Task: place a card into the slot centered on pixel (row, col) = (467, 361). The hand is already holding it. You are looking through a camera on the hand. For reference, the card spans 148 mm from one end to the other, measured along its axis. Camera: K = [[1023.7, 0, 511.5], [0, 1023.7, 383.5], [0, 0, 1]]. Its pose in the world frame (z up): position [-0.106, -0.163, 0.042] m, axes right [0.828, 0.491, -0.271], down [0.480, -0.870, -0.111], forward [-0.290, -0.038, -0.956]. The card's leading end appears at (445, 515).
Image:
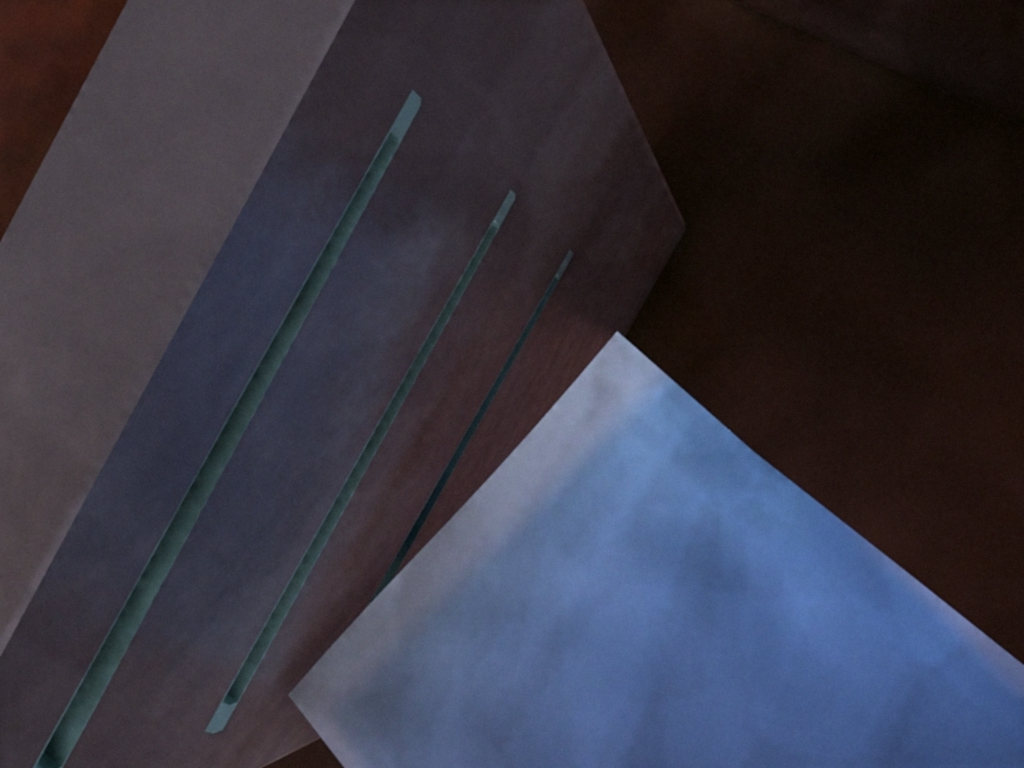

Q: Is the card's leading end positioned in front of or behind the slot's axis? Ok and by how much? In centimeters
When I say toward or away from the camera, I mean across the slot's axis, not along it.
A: Behind, 1.3 cm

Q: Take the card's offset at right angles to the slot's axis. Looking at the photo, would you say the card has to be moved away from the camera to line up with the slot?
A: No

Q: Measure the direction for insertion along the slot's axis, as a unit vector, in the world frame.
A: [-1.00, 0.00, 0.00]

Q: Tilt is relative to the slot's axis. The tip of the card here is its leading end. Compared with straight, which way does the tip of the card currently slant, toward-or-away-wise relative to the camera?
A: Away from the camera

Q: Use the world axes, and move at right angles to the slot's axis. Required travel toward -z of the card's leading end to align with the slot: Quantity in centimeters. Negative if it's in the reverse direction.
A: -1.3

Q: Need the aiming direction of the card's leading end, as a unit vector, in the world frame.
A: [-0.97, 0.25, -0.08]

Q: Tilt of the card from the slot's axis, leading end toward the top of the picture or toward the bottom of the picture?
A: Up

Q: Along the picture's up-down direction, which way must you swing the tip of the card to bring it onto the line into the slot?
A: Downward

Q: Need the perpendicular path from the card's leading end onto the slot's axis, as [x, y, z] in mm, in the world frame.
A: [0.0, 1.8, 12.6]
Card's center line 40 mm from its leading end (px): (644, 740)
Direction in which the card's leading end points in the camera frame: [-0.65, -0.67, 0.35]
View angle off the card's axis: 73 degrees
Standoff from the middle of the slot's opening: 1.0 cm
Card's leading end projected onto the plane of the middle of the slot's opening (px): (391, 480)
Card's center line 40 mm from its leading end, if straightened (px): (695, 675)
